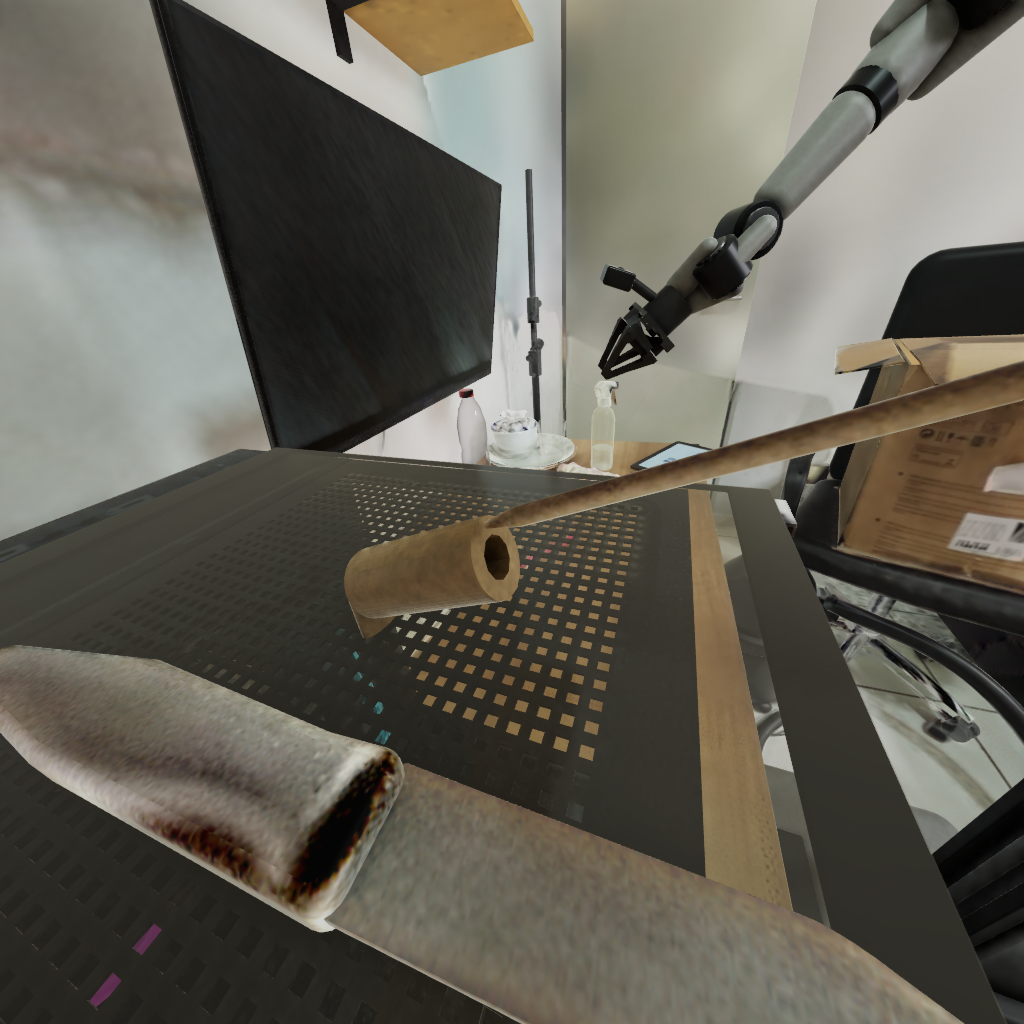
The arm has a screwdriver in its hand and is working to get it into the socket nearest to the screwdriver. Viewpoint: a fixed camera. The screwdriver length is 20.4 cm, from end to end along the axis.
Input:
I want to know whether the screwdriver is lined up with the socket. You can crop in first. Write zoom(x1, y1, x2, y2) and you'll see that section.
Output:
zoom(400, 410, 580, 590)
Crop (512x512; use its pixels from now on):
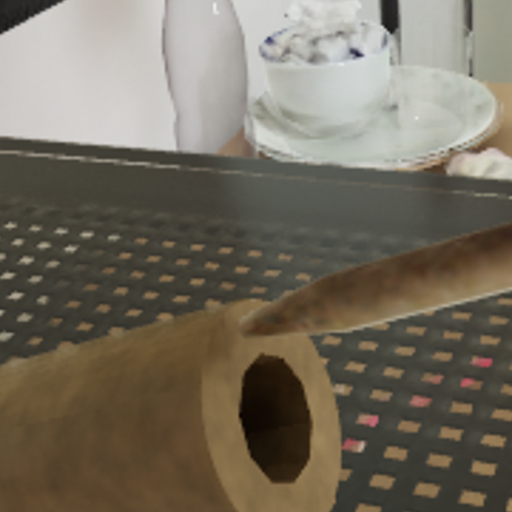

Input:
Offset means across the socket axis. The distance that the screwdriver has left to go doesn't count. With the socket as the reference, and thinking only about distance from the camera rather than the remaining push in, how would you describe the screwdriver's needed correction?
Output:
Further from the camera

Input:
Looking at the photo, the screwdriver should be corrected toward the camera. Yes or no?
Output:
No

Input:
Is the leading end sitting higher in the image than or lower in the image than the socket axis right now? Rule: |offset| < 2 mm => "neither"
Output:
higher

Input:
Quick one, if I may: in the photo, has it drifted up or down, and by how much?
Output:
Up, 7.1 mm

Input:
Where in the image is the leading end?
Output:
[244, 327]

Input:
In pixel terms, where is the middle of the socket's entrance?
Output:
[277, 418]

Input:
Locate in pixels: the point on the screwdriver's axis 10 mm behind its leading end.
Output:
[362, 296]

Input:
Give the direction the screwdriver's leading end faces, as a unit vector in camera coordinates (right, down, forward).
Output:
[-0.84, 0.23, 0.50]

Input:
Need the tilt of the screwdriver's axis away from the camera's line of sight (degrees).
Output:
55.6

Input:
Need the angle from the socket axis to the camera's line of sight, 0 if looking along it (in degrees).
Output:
57.1

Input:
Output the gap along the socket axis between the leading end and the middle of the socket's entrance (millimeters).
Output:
1.7

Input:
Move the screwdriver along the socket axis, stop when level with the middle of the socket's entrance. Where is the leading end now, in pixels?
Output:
[226, 332]

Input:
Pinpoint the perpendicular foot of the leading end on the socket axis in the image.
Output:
[295, 414]
